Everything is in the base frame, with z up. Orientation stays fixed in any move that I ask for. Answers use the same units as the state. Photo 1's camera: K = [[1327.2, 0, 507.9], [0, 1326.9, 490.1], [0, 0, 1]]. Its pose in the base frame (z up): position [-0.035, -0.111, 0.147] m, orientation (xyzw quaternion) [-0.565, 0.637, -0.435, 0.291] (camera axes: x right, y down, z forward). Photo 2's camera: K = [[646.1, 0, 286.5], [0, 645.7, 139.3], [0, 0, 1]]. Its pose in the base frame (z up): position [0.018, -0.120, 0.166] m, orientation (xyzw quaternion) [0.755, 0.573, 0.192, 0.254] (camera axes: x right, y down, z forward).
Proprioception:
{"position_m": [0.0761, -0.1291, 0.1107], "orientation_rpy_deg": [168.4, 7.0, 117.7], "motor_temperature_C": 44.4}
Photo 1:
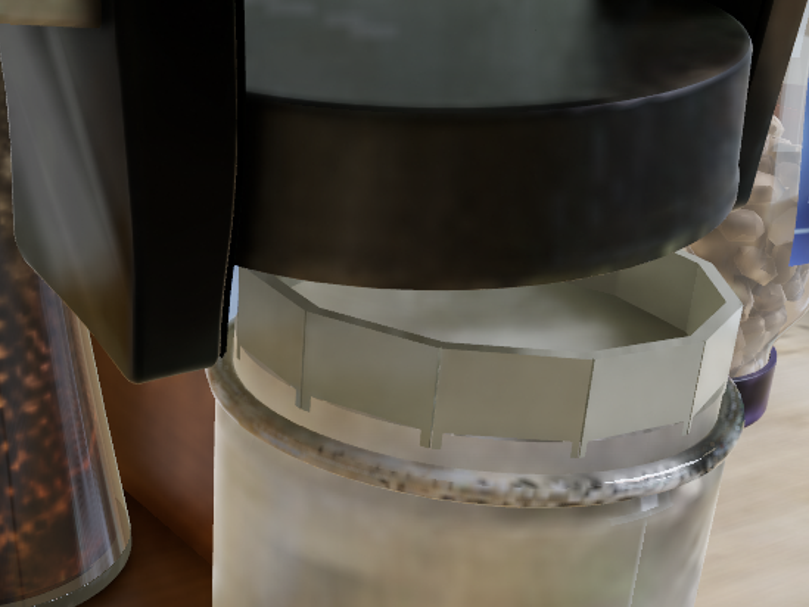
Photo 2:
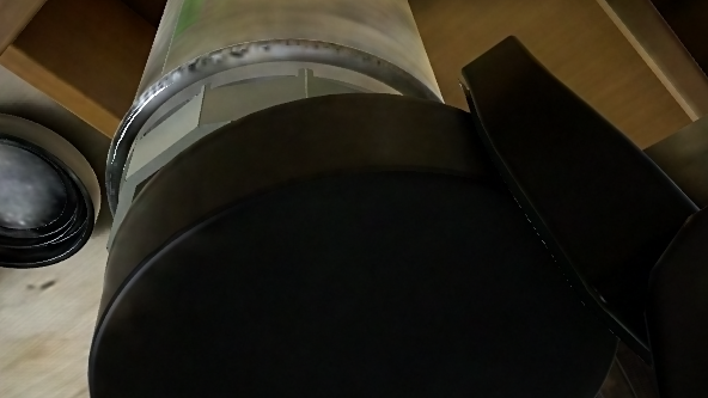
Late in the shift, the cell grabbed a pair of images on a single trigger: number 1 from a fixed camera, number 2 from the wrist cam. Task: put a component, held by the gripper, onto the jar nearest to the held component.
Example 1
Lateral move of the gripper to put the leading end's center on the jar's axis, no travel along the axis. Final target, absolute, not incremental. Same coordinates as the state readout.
[0.0776, -0.1353, 0.1107]
